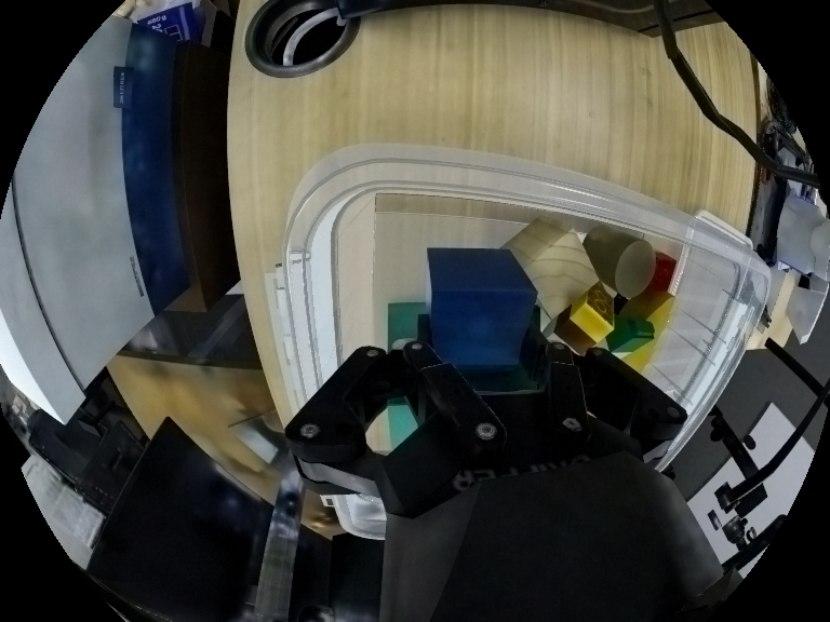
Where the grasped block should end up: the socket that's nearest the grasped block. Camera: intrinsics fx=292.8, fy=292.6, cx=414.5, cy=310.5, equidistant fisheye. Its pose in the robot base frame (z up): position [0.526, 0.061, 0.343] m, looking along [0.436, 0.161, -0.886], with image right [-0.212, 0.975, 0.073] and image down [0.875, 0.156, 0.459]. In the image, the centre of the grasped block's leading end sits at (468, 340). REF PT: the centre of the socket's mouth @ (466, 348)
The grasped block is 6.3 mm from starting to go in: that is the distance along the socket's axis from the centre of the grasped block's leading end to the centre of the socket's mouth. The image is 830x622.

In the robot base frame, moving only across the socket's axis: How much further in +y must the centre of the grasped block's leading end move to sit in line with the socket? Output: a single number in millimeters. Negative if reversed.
0

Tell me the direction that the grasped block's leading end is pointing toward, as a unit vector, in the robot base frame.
[0.96, 0.23, -0.14]

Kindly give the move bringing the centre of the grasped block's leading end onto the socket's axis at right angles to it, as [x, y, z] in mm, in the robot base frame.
[0.0, 0.0, -0.4]

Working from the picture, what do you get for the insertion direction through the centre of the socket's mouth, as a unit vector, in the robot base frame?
[0.98, 0.22, 0.00]

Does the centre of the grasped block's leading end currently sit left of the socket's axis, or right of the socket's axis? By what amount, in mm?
0 mm

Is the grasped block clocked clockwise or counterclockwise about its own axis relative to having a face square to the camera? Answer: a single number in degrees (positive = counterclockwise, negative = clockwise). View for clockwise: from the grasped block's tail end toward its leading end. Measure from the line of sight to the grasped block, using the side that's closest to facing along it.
+13.9

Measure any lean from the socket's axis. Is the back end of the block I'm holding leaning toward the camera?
Yes.

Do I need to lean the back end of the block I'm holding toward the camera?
No.

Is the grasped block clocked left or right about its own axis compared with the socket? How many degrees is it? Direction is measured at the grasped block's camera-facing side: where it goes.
Left, 3.8 deg

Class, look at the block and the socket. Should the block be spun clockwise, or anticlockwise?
anticlockwise
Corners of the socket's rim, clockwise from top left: (422, 329), (493, 325), (519, 369), (430, 376)
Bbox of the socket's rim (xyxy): [422, 325, 519, 376]
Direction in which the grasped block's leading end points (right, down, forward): [0.01, 0.81, 0.58]
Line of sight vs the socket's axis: 55.8 deg
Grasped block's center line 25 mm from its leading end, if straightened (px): (471, 304)
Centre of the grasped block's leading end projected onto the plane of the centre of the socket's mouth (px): (467, 348)
